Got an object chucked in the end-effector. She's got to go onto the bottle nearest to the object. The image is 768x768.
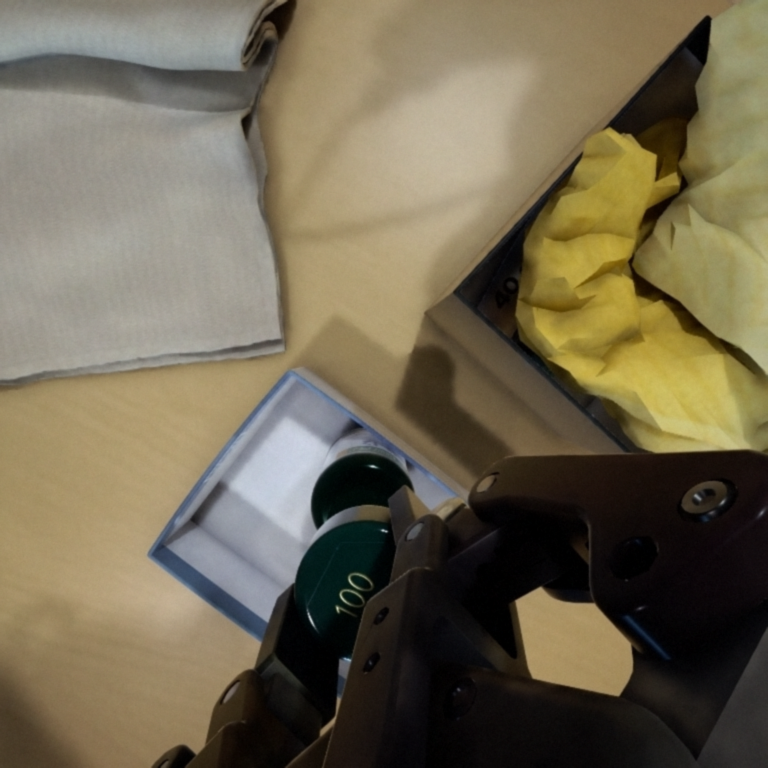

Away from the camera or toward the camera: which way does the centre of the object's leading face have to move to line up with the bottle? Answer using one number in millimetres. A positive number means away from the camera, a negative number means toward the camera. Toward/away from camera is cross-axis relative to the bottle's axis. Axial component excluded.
7.7

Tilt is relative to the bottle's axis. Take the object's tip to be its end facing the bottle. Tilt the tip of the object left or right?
Left

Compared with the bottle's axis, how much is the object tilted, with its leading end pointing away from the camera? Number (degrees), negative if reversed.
2

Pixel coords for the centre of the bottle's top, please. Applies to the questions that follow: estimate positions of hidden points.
[362, 525]

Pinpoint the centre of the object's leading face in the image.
[369, 568]

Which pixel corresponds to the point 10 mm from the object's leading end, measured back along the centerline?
[368, 583]

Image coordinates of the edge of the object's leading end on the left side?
[305, 566]

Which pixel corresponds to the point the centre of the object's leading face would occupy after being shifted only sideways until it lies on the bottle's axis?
[360, 592]

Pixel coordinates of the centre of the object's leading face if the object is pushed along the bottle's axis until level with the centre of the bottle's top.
[369, 507]

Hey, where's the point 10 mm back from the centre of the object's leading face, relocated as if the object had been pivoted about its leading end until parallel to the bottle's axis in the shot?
[369, 584]
